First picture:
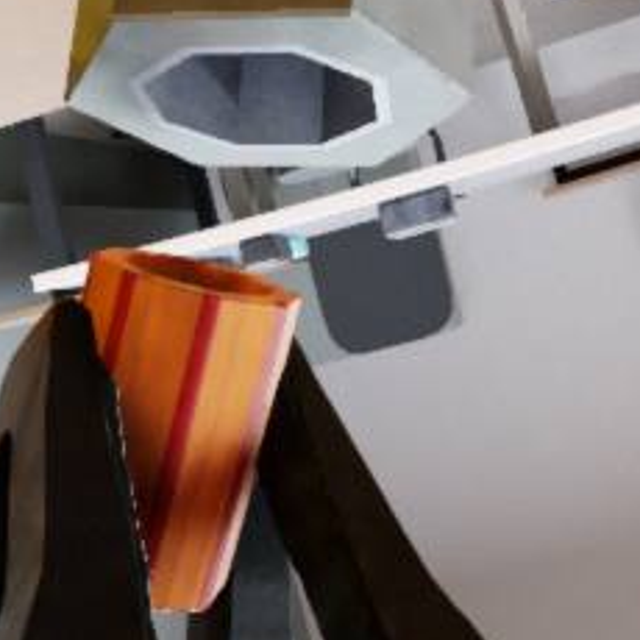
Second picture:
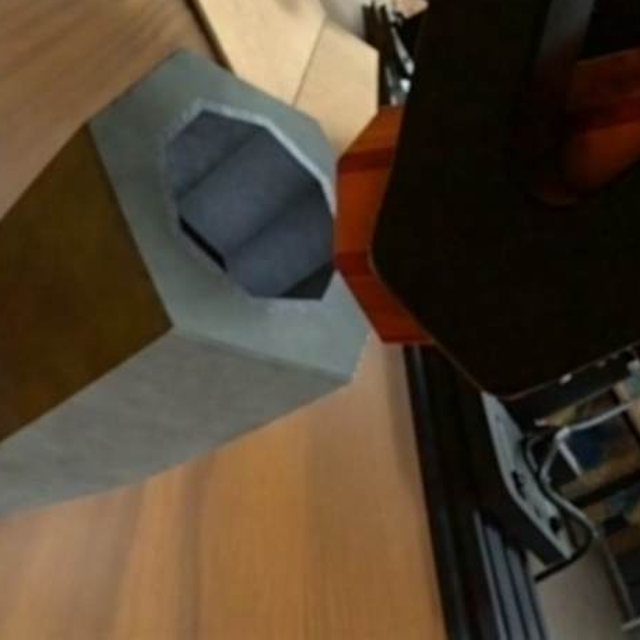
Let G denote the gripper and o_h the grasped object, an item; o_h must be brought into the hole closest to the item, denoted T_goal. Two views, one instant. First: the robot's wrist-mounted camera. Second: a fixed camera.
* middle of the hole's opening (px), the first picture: x=262, y=103
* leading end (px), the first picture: x=198, y=274
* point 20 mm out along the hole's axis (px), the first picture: x=248, y=298
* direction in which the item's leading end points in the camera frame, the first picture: [0.23, -0.97, 0.00]
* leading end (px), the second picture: x=406, y=228
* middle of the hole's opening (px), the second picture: x=259, y=203
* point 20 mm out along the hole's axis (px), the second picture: x=389, y=98
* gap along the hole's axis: 15.4 mm
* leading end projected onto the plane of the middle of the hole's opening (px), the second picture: x=299, y=300
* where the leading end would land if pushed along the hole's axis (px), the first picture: x=210, y=136
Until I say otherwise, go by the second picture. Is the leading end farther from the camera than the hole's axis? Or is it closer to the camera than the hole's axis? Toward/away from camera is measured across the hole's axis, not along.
closer
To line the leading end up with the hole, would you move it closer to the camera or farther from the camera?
farther
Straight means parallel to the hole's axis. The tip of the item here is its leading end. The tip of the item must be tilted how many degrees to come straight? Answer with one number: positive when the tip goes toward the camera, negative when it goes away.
+8°
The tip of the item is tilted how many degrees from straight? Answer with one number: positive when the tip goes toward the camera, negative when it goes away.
-8°
